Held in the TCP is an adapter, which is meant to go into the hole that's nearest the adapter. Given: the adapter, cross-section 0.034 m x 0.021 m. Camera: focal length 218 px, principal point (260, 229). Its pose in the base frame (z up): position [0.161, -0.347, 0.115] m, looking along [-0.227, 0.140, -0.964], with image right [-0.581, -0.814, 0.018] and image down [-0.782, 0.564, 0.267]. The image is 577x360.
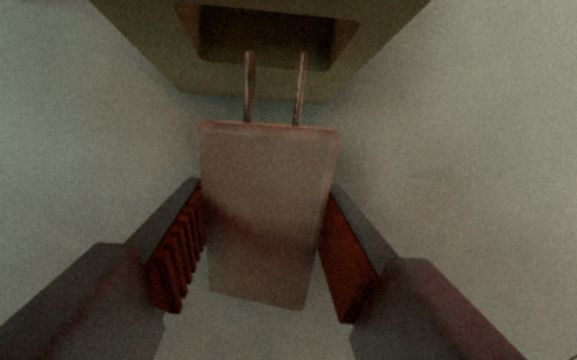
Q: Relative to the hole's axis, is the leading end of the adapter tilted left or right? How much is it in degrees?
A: Left, 1.0 deg
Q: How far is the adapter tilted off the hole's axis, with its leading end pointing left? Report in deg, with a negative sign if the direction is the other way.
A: 1.0
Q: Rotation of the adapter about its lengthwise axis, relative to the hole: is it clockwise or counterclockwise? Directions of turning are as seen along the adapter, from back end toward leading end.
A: Counterclockwise
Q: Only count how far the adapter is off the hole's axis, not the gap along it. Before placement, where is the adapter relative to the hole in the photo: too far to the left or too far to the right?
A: It's too far to the right.
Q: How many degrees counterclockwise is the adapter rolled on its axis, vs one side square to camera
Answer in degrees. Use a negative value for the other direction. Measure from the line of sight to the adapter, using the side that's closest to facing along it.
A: 10.4
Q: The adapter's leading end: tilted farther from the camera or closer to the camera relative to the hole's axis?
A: Closer
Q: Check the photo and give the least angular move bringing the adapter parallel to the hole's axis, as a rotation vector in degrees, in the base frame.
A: [8, 10, -1]
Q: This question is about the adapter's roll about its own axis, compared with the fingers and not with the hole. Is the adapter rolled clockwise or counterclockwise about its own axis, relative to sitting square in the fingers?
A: Counterclockwise
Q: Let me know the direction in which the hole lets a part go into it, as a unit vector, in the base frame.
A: [0.77, -0.64, 0.00]
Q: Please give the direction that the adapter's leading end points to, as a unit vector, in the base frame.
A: [0.76, -0.61, 0.21]
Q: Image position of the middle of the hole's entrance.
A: (266, 45)
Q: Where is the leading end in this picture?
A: (277, 52)
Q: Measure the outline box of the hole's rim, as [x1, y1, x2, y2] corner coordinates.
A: [169, 0, 364, 73]
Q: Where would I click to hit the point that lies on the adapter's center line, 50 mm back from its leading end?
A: (263, 238)
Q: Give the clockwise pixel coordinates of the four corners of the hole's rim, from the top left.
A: (169, 0), (364, 21), (326, 73), (200, 61)
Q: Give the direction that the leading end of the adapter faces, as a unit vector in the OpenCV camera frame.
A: [0.06, -0.88, -0.47]
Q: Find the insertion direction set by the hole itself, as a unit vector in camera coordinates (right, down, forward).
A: [0.08, -0.96, -0.26]
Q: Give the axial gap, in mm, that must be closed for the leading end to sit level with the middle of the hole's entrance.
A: 1.3 mm
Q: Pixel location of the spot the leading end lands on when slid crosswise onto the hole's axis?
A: (265, 51)
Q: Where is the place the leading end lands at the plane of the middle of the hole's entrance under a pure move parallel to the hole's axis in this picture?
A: (277, 46)
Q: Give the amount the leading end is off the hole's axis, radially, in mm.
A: 2.7 mm
